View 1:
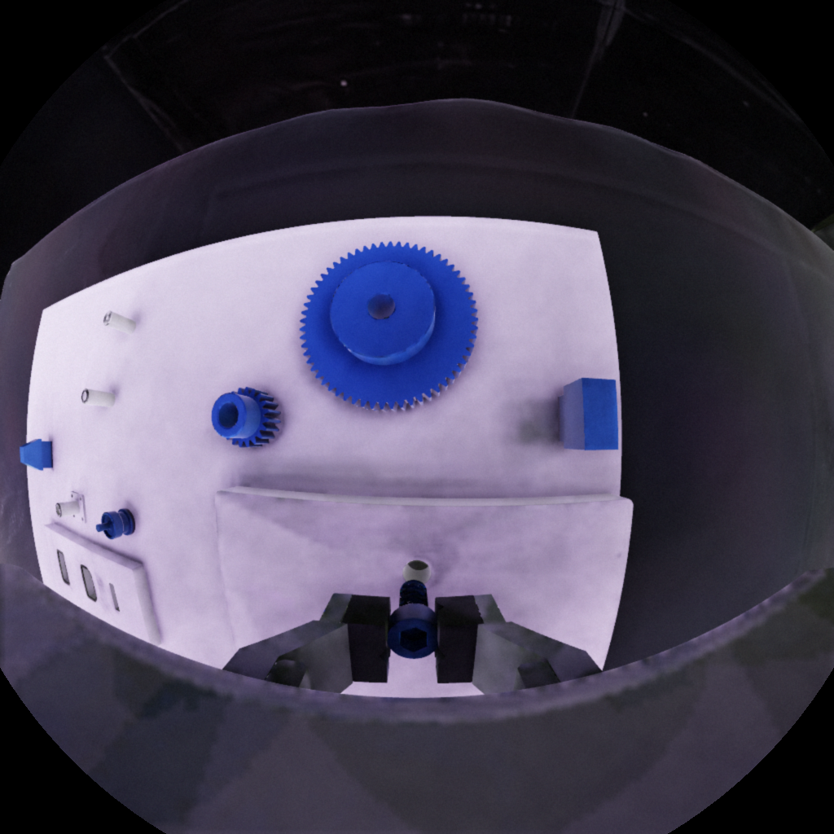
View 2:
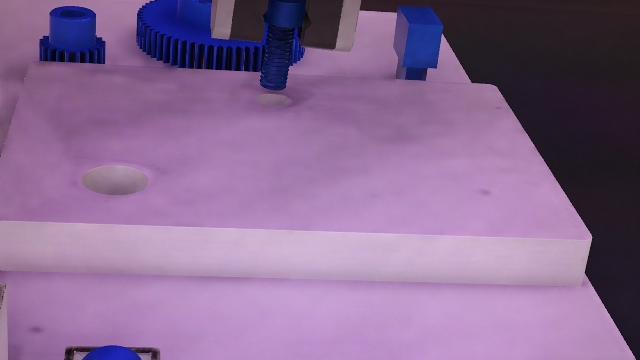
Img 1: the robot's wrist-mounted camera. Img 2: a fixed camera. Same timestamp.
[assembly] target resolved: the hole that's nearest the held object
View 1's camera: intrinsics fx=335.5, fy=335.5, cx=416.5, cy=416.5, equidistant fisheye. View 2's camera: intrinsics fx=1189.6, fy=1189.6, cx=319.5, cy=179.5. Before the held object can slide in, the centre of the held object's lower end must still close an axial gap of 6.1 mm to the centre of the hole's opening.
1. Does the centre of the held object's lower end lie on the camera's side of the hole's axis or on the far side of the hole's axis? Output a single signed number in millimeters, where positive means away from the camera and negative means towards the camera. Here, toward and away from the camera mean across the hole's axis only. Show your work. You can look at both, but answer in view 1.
View 1: leading end at [413, 590], hole at [416, 573]
View 2: leading end at [272, 85], hole at [272, 99]
Let g be the gap along the axis, d the offset away from view 1's camera, and s the offset to the right in view 1
s ≈ -0.4 mm
In view 1 it looks 5.7 mm out along the axis: 0.39 g + 0.92 d = 5.7
In view 2 it looks 4.3 mm out along the axis: 0.93 g - 0.38 d = 4.3
Solving: g = 6.1 mm, d = 3.6 mm
Answer: 3.6
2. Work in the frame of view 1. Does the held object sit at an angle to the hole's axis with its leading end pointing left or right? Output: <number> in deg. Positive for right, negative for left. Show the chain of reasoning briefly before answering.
Leading end at [413, 590]
20 mm back along its center line: [412, 624]
If it were straight, that would be at [408, 622]
The difference has a component of 4.4 px right
At about 3.95 px/mm, that's 4.4 / 3.95 = 1.1 mm
Its rear end leans asin(1.1 / 20) = 3° that way, so its leading end points left
Answer: -3
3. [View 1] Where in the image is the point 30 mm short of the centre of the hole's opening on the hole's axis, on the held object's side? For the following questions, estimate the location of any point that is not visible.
[410, 619]
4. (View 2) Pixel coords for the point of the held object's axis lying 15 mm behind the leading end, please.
[279, 38]
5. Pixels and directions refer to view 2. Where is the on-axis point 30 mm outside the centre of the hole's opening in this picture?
[280, 4]
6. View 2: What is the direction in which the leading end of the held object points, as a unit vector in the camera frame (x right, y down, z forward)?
[-0.15, 0.88, 0.44]
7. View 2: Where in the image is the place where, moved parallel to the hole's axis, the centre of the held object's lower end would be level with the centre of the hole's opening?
[271, 103]
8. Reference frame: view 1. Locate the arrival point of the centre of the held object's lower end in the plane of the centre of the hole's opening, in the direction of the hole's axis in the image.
[414, 582]
